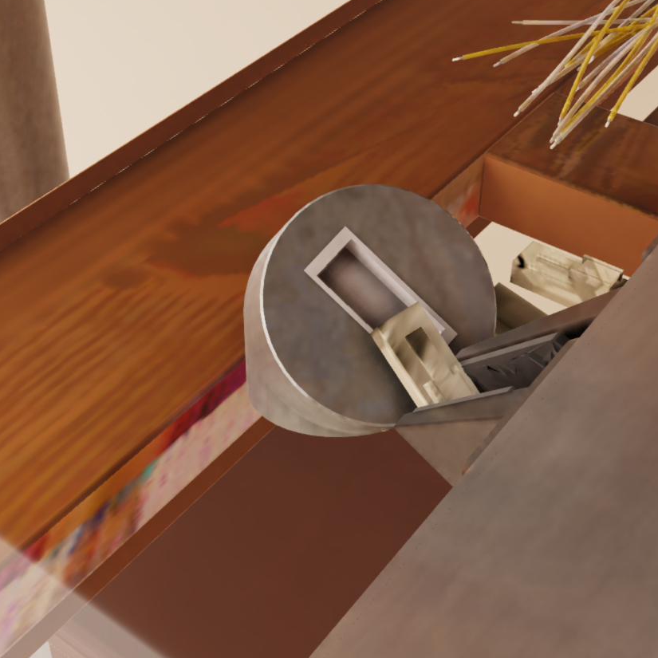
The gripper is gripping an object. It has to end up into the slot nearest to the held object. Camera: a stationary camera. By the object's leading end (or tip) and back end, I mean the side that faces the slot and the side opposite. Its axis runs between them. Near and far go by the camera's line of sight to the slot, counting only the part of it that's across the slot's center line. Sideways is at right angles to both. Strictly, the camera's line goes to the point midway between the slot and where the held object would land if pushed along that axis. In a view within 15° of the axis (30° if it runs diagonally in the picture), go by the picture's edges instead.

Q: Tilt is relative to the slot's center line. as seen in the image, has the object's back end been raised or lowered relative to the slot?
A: it's been raised.

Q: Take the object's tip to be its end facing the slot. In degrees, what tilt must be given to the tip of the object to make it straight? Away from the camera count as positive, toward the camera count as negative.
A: -2°

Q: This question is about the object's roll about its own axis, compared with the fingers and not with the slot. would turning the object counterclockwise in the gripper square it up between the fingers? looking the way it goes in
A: yes

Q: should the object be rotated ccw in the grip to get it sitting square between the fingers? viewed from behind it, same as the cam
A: yes

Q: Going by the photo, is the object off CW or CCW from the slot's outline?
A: It's off 15° CW.

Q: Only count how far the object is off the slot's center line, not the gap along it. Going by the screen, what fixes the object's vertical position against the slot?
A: Bring it higher

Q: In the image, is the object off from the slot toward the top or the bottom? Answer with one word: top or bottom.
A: bottom

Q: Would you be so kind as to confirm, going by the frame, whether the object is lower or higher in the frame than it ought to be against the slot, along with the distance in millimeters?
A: Lower, 18.6 mm
